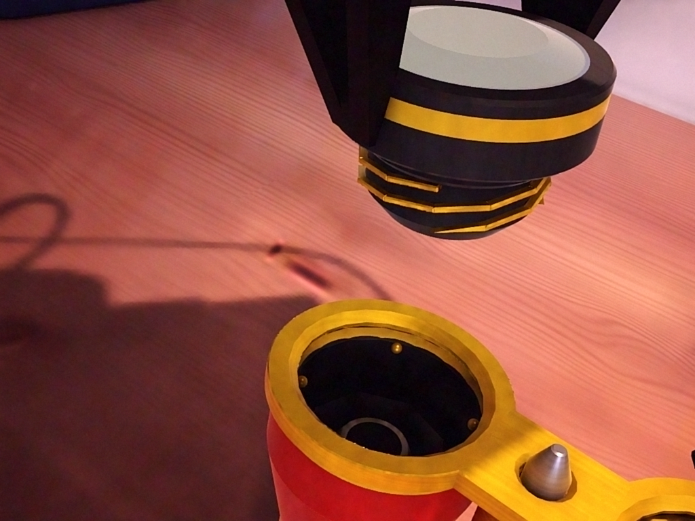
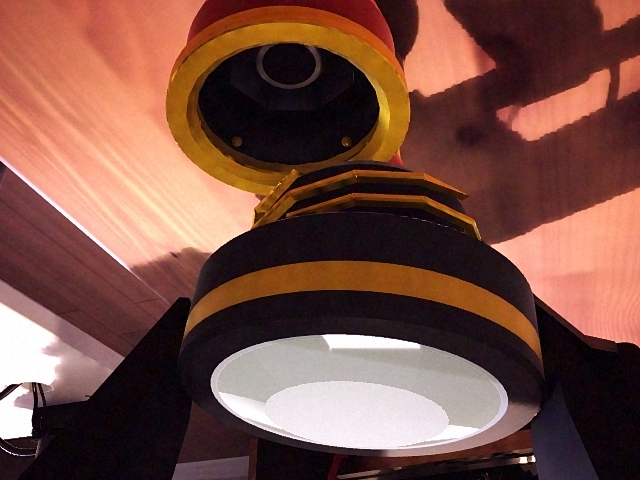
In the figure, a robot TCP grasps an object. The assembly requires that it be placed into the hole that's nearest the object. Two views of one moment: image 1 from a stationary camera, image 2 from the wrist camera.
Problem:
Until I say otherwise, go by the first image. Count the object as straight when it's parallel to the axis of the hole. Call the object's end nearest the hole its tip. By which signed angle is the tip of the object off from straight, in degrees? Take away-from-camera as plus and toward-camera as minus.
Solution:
+3°

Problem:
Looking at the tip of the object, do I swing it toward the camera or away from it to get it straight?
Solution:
Toward

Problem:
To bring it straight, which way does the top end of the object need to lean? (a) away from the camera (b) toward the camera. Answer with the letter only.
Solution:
a

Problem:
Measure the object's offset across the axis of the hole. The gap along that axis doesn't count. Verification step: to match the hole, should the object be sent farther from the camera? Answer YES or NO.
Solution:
NO

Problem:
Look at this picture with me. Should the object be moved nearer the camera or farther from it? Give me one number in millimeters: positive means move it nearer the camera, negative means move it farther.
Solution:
+18.9 mm

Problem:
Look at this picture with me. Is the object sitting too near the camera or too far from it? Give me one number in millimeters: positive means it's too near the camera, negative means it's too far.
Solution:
-18.9 mm

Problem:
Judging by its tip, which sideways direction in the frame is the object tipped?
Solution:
Right

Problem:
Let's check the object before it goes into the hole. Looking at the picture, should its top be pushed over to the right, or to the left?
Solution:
Right
